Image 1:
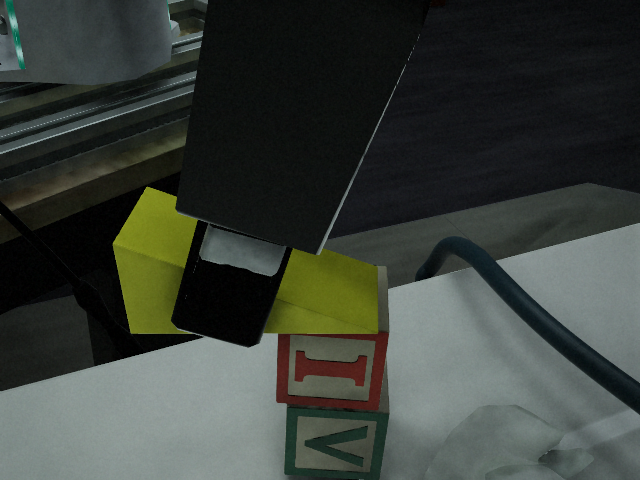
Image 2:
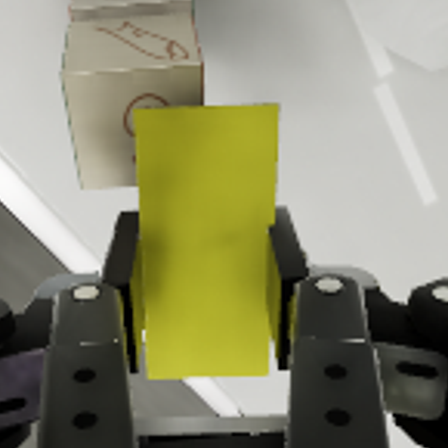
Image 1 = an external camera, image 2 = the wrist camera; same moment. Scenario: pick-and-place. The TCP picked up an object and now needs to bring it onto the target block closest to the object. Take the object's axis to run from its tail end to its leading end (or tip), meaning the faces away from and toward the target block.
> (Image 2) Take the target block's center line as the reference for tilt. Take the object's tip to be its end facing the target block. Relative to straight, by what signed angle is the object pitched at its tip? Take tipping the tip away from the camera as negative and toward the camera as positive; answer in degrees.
+6°

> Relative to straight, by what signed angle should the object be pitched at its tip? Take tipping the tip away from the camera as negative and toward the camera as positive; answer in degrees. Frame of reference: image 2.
-6°

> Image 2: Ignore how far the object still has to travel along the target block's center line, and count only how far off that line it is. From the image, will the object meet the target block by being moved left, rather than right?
Yes

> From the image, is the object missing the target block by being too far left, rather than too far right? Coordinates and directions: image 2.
No

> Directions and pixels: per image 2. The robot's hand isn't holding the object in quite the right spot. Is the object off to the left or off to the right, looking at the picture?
It's off to the right.

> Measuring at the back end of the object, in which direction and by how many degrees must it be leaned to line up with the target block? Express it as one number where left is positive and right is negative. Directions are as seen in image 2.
-4°

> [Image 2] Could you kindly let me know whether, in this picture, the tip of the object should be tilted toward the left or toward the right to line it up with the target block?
The tip should be tilted toward the left.

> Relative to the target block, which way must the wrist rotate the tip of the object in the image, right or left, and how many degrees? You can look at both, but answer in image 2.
Left, 4 degrees

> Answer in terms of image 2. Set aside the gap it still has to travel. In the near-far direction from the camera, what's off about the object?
It's too far from the camera.
